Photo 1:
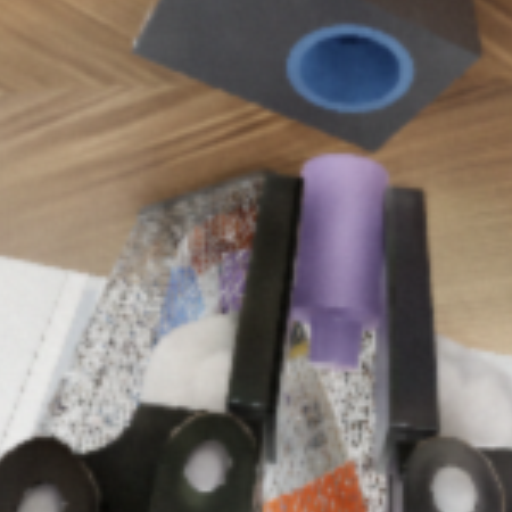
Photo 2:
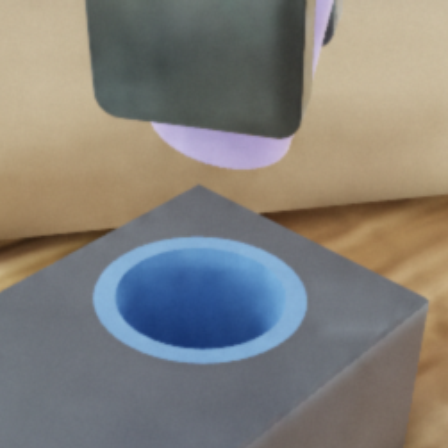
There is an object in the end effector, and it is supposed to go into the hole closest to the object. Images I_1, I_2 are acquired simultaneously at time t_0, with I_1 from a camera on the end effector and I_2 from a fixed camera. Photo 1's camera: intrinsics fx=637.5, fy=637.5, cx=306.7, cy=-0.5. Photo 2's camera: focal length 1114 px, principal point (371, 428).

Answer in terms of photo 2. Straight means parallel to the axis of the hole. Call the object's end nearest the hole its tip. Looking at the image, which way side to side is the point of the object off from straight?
Left
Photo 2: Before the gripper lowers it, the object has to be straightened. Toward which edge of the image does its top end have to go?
Left
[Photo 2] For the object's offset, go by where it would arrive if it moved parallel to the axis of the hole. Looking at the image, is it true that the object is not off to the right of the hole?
No
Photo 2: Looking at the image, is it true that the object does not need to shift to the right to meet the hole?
Yes
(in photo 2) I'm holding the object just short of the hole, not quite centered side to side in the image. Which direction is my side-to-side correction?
Leftward.
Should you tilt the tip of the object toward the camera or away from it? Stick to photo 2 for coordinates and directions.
toward
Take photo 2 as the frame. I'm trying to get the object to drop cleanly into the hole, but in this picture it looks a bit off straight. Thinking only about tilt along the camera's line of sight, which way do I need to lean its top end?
Away from the camera
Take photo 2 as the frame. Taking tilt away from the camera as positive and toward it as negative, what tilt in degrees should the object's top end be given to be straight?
+3°
